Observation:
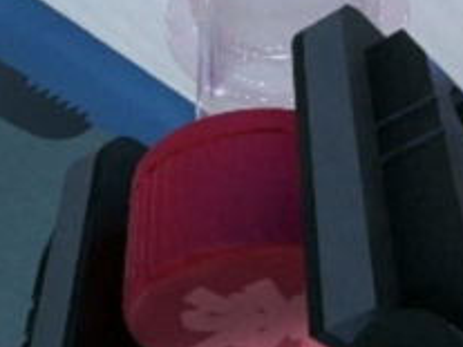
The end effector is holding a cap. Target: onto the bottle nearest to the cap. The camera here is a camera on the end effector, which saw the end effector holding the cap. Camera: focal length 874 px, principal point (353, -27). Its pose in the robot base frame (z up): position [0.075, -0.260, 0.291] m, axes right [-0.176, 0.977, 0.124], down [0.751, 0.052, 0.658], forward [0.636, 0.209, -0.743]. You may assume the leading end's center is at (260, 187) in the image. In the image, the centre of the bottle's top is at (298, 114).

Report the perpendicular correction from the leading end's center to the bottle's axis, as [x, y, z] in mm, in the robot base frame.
[-3.2, 4.6, 0.0]

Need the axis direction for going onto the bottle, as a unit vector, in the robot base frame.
[0.00, 0.00, -1.00]

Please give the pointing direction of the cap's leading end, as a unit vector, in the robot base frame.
[-0.01, 0.02, -1.00]

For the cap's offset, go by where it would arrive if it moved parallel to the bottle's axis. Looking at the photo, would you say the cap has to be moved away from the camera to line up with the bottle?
No

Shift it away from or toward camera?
Toward

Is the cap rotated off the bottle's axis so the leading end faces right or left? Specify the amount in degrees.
1 degree right

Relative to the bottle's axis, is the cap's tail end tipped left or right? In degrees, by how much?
1 degree left
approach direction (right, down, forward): [-0.12, -0.66, 0.74]
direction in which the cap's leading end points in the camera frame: [-0.10, -0.67, 0.74]
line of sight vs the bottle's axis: 51 degrees
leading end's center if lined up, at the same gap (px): (303, 170)
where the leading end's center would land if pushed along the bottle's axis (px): (257, 130)
